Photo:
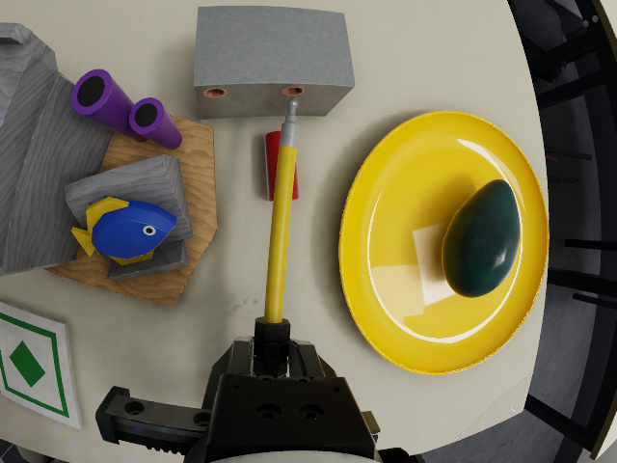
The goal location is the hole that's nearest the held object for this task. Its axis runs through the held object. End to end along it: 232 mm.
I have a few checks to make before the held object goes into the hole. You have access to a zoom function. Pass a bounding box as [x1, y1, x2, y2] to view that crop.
[240, 70, 340, 170]
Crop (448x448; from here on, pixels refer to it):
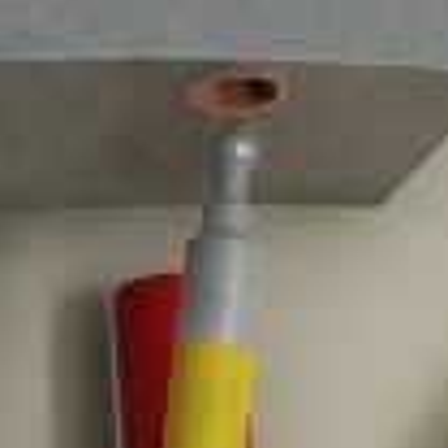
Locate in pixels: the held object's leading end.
[238, 118]
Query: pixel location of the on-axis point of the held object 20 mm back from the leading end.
[221, 269]
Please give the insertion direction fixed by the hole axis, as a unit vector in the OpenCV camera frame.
[-0.08, -1.00, -0.05]
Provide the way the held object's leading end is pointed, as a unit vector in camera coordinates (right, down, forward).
[0.09, -1.00, 0.03]
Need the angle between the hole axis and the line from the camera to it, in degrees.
66
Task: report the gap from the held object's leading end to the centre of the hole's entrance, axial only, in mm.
3.5
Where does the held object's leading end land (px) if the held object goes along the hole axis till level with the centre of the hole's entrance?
[236, 92]
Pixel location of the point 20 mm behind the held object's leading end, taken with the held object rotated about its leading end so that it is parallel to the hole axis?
[250, 273]
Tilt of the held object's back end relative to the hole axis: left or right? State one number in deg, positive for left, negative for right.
10
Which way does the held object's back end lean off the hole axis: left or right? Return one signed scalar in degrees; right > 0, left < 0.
-10
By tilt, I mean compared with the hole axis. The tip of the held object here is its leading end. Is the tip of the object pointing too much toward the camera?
No
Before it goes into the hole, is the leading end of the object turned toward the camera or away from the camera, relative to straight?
away
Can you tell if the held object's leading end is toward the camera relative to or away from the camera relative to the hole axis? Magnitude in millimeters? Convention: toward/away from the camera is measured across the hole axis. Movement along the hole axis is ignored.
0.3 mm toward
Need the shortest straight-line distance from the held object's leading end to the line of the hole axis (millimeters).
0.3
